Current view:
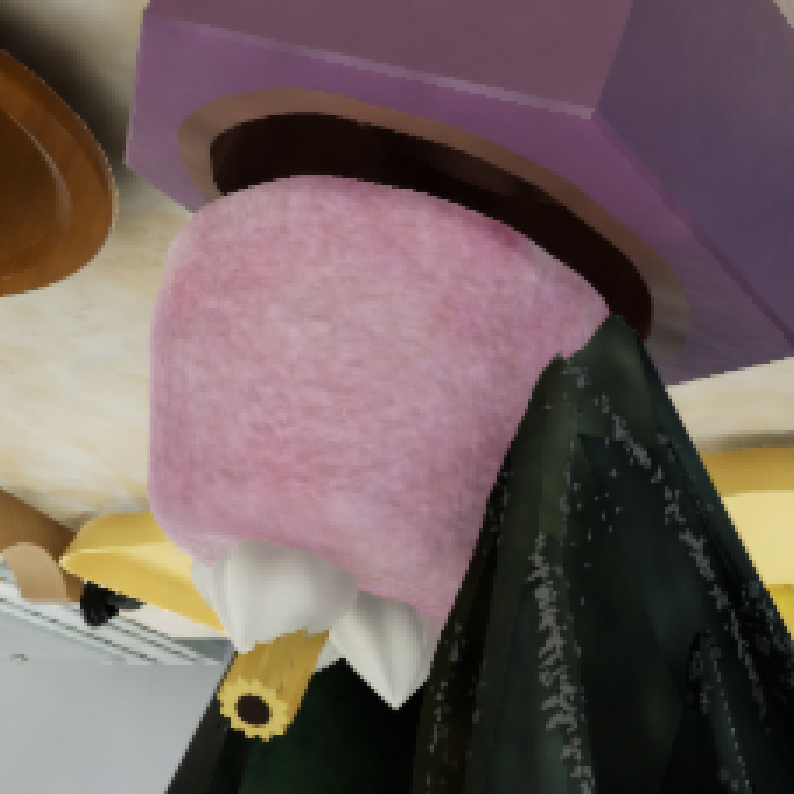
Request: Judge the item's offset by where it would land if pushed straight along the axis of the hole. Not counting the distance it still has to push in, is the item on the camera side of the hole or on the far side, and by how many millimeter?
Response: On the camera side, 3 mm.
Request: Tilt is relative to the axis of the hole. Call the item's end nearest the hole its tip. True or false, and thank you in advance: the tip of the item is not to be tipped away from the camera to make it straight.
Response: True
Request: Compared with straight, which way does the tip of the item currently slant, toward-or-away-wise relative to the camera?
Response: Away from the camera
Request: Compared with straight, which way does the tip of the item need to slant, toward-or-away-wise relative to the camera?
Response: Toward the camera
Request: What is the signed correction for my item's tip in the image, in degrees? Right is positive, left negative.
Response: 6°
